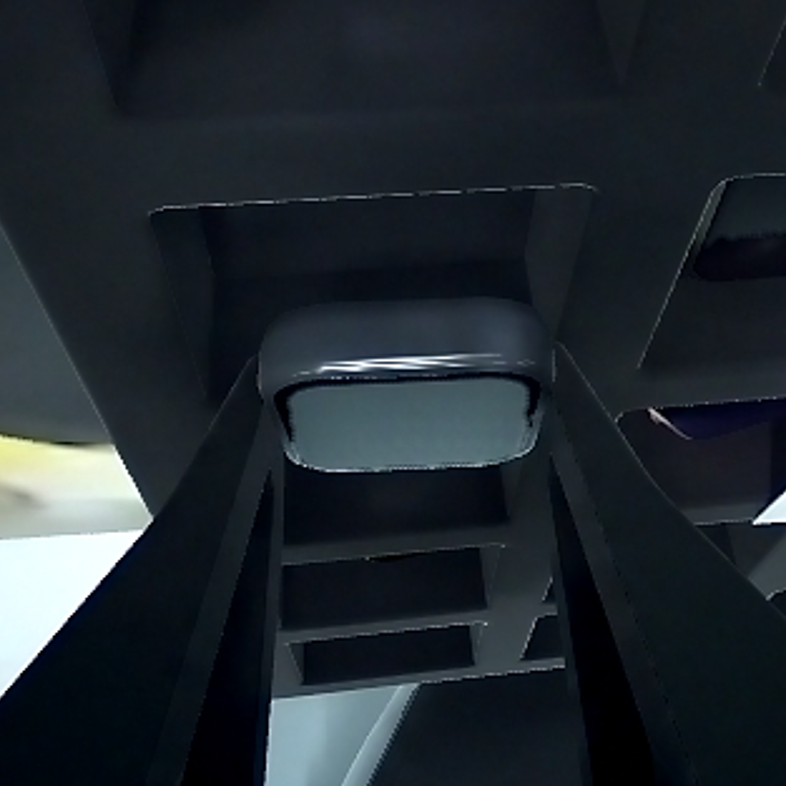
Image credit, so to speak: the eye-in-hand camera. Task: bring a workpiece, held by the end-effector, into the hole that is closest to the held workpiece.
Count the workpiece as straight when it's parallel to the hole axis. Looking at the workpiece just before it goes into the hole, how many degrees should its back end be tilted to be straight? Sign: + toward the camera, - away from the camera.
+6.5°

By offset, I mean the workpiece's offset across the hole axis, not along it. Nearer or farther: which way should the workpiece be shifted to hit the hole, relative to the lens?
Farther

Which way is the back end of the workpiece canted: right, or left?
It's canted left.

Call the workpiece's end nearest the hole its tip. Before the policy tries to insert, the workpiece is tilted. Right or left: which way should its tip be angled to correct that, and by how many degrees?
Left, 3.1 degrees

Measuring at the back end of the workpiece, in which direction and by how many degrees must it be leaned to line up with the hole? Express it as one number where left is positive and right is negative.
-3.1°

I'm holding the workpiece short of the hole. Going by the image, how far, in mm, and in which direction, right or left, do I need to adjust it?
3.9 mm, left
